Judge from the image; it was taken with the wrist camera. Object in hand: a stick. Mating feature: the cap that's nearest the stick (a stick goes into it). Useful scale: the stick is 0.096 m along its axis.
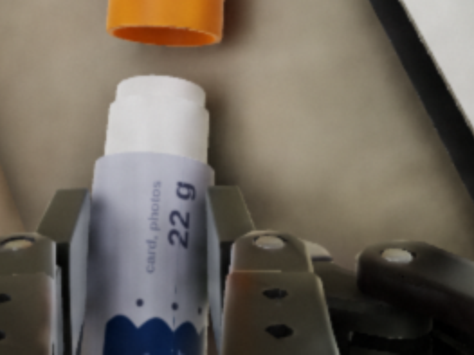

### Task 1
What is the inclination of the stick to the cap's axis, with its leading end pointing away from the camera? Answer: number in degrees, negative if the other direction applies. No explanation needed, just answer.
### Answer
15

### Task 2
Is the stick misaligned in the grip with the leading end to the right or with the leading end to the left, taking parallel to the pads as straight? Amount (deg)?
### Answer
5° right
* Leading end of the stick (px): [161, 92]
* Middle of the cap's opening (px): [163, 36]
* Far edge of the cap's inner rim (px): [163, 44]
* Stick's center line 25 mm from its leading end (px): [152, 199]
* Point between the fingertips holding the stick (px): [147, 231]
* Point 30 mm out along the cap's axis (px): [154, 168]
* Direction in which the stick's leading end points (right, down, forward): [0.07, -0.89, 0.45]

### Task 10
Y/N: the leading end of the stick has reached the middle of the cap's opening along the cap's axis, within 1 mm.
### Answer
No
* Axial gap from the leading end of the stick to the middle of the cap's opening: 12.4 mm
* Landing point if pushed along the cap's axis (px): [164, 40]
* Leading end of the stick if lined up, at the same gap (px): [160, 89]
